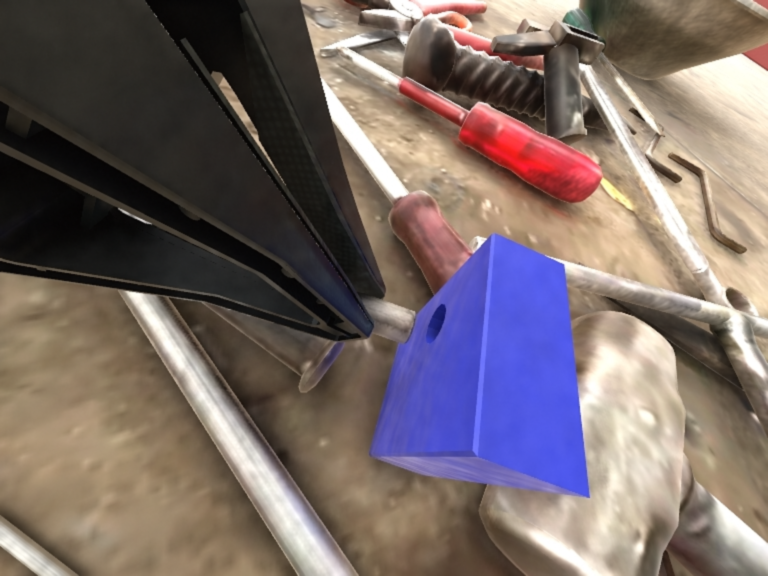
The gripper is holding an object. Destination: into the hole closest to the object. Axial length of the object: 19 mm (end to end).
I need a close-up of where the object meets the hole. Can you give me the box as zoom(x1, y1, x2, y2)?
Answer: zoom(350, 250, 490, 390)
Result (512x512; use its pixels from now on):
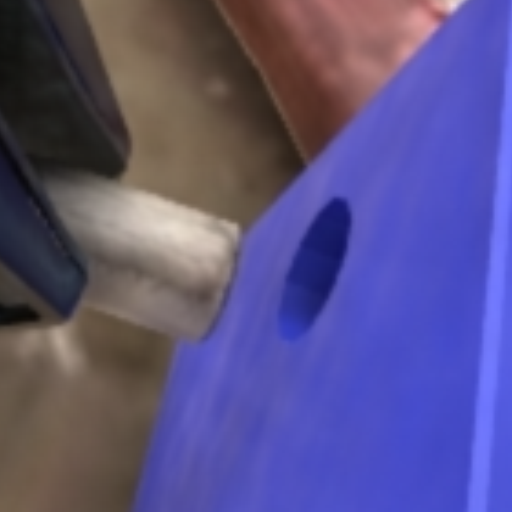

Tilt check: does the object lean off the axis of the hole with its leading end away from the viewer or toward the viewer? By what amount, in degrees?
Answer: toward, 3 degrees

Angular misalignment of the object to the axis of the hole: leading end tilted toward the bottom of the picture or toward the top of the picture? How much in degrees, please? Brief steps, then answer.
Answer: Leading end at (222,286)
10 mm back along its center line: (101,242)
If it were straight, that would be at (103,238)
The difference has a component of 4.9 px toward the bottom of the picture
At about 12.99 px/mm, that's 4.9 / 12.99 = 0.4 mm
Its rear end leans asin(0.4 / 10) = 2° that way, so its leading end points toward the top of the picture
Answer: up, 2 degrees

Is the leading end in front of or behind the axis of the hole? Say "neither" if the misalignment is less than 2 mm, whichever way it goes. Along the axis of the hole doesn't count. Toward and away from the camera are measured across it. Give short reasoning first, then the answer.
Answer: Leading end at (222,286), hole at (313,269)
Gap along the axis ≈ 5.3 mm
Pushed straight in, it lands at (283,311)
Its miss has a component of 11.9 px away from the viewer
Scale that way ≈ 3.92 px/mm
Offset = 11.9 / 3.92 = 3.0 mm
Answer: behind

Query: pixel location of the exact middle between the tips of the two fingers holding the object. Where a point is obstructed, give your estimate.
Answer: (39,214)

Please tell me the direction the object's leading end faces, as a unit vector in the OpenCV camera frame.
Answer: [0.94, 0.34, 0.05]

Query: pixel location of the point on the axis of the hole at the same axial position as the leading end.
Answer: (249,243)
